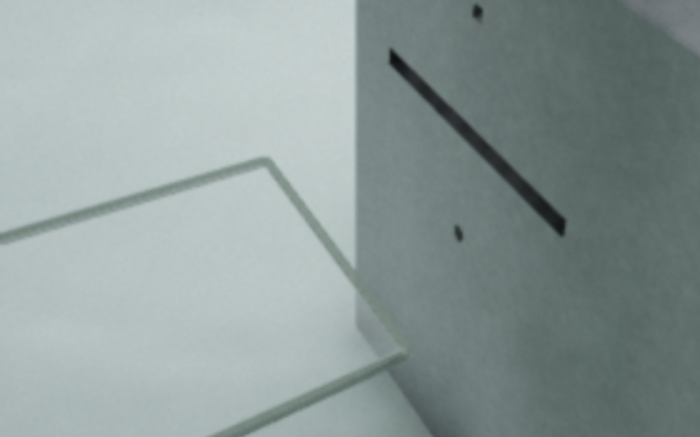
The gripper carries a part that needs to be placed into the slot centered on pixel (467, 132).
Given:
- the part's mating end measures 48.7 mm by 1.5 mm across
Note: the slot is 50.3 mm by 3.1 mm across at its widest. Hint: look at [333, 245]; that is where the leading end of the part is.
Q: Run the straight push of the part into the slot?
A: Not yet. Tilt the part's rear end 4° toward the top of the picture and 3° to the near side, pivoting on its leading end. Shift the part 10.7 mm toward the top of the picture and 9.0 mm to the near side. Then slide it straight in.
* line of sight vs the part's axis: 76°
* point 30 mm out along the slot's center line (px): [258, 181]
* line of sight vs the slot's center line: 63°
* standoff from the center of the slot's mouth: 20.5 mm
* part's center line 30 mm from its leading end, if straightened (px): [94, 314]
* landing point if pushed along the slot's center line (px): [460, 207]
